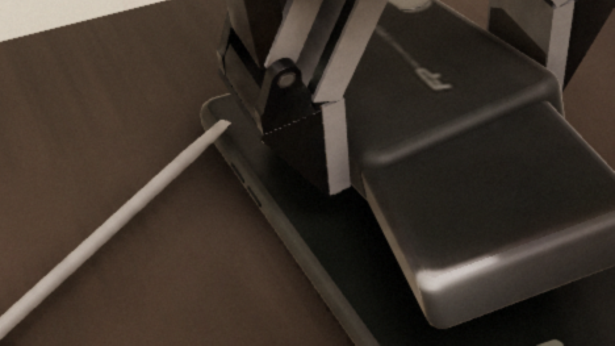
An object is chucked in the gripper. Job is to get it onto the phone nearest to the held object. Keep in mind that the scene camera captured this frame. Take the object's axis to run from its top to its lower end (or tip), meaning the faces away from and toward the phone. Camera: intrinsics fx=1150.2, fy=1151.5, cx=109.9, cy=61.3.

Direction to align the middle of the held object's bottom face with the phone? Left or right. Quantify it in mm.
9.0 mm left
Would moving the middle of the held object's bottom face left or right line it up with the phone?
Left
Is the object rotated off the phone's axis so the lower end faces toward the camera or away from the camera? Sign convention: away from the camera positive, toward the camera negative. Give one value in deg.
0
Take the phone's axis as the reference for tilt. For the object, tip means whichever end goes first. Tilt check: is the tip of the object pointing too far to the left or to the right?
right
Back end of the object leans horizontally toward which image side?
Left
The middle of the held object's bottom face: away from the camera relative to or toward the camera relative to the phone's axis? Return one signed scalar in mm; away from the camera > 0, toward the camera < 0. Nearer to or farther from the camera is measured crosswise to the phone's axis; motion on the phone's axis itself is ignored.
-2.8
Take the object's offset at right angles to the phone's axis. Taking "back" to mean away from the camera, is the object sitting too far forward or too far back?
too far forward
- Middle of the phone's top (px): [402, 195]
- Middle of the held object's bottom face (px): [436, 147]
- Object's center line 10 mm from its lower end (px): [430, 117]
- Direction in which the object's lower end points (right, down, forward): [0.29, 0.84, 0.45]
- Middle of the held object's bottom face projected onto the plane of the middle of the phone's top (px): [435, 203]
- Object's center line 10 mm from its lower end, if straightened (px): [437, 117]
